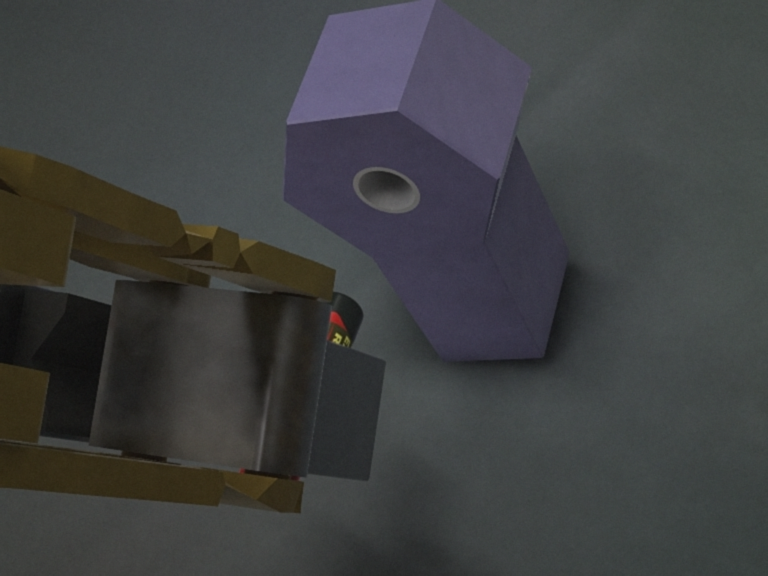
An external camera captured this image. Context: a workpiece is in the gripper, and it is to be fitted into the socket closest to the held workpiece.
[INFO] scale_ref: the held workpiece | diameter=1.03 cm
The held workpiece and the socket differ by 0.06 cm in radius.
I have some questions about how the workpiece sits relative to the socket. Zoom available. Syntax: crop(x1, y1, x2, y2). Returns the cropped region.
crop(240, 90, 480, 330)
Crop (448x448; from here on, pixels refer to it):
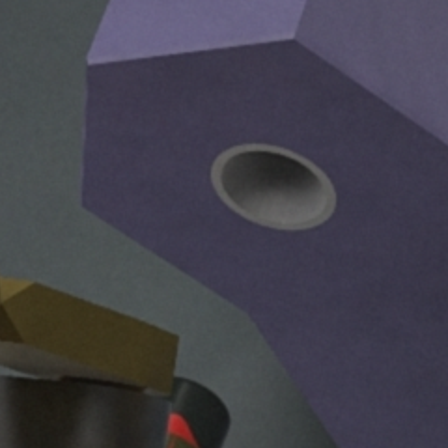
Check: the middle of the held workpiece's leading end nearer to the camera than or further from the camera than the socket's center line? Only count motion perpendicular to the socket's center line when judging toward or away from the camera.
further
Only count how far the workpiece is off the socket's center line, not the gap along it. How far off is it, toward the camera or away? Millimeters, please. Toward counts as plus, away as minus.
-7.9 mm
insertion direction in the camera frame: [0.26, -0.79, 0.56]
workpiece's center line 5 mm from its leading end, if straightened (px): [174, 439]
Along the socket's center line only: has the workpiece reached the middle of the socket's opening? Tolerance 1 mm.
no
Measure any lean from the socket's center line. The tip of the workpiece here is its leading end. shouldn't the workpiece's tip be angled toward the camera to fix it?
yes
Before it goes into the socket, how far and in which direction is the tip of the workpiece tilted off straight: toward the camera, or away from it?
5° away from the camera
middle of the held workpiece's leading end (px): [187, 400]
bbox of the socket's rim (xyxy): [220, 150, 326, 223]
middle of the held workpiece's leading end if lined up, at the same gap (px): [212, 364]
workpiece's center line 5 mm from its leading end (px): [172, 436]
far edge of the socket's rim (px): [262, 218]
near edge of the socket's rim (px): [284, 155]
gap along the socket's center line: 23.7 mm
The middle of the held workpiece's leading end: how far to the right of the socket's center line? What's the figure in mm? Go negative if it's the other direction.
-1.3
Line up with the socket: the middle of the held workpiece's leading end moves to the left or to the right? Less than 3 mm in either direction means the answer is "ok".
ok
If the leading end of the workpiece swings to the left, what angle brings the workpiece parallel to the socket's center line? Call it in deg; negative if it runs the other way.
3
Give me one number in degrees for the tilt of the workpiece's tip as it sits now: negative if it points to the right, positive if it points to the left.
-3°
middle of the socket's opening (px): [273, 187]
